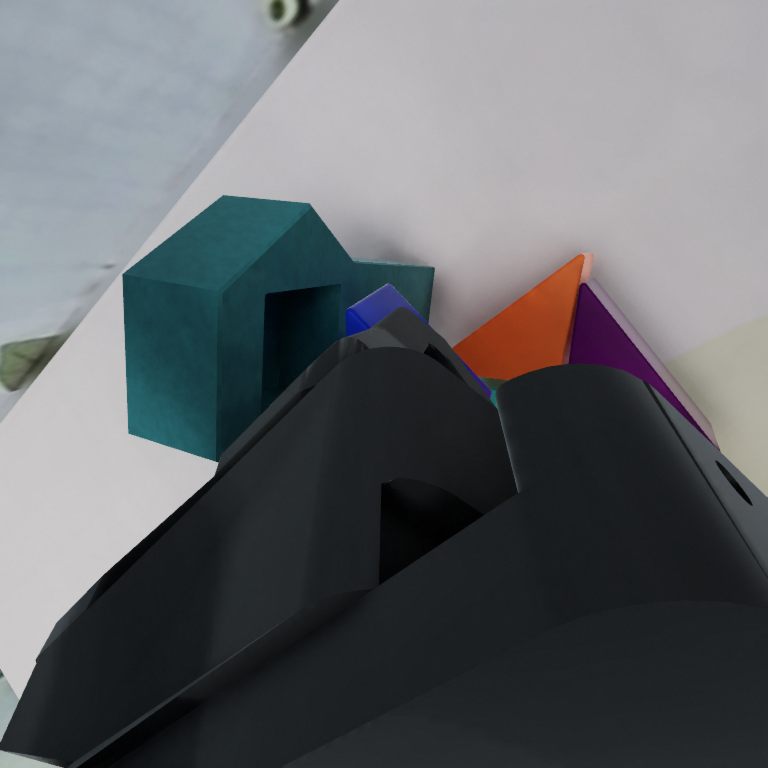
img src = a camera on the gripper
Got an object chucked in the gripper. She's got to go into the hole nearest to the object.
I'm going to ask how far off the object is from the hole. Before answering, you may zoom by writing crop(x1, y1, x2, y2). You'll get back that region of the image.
crop(190, 210, 540, 560)
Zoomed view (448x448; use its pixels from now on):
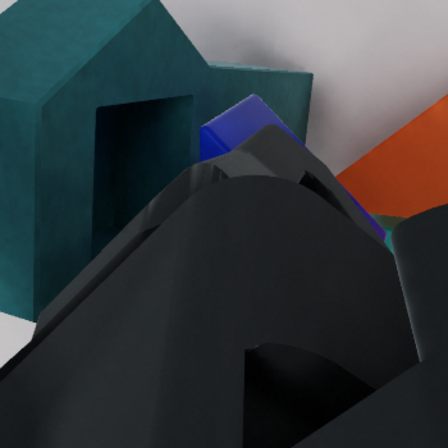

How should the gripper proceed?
Swing the object's tail end 7 deg down in the image and 6 deg closer to the camera, pivoting on its leading end. Turn it 6 deg clockwise, as seen from its tail end. Move the object 3 mm down in the image and 11 mm closer to the camera. Then slide it straight in.

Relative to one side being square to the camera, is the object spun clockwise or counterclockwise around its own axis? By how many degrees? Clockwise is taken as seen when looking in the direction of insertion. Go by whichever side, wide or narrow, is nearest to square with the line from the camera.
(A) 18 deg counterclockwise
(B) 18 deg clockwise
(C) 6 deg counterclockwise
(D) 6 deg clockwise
A

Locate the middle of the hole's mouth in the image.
(145, 184)

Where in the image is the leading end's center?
(228, 184)

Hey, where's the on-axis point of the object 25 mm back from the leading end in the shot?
(369, 194)

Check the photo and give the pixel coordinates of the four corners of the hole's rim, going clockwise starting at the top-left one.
(96, 107), (193, 94), (183, 242), (89, 288)

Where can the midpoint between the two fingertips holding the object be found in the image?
(251, 189)

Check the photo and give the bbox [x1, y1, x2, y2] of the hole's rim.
[89, 94, 193, 288]

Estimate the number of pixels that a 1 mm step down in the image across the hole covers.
5.9

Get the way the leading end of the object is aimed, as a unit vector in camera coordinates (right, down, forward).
[-0.96, -0.08, 0.28]

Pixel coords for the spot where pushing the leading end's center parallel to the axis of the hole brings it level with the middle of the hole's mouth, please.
(178, 173)
